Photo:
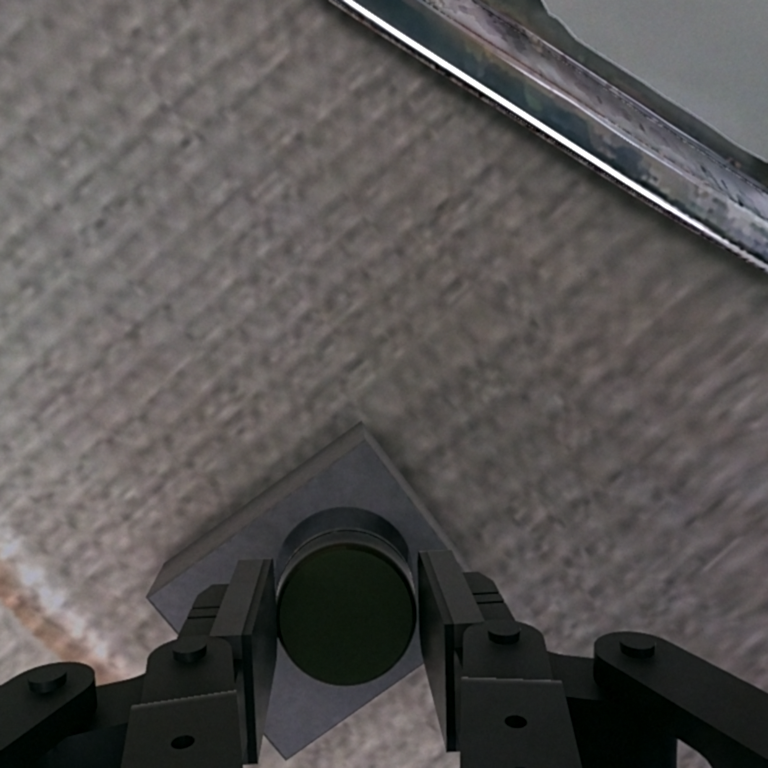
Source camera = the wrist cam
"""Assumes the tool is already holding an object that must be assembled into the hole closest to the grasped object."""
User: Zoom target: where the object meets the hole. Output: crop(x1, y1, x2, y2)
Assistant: crop(180, 458, 490, 768)
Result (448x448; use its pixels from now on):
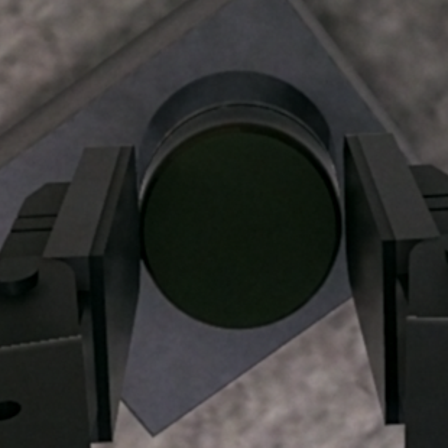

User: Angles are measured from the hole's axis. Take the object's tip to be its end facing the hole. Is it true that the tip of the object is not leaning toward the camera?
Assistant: Yes

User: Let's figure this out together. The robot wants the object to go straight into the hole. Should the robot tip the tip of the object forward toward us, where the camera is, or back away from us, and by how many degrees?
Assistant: Forward toward us, 11 degrees.

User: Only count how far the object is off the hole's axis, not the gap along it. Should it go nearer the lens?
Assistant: No

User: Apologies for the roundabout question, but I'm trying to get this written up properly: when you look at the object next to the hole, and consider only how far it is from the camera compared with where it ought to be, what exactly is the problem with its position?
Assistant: It's too close to the camera
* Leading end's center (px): (240, 198)
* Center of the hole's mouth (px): (237, 165)
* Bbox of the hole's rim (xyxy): [137, 70, 336, 258]
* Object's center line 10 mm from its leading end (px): (240, 214)
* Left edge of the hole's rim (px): (137, 173)
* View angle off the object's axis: 14 degrees
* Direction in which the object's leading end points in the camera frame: [-0.05, 0.04, 1.00]
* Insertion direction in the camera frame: [-0.08, -0.16, 0.98]
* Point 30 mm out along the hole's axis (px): (241, 246)
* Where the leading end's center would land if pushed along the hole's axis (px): (237, 148)
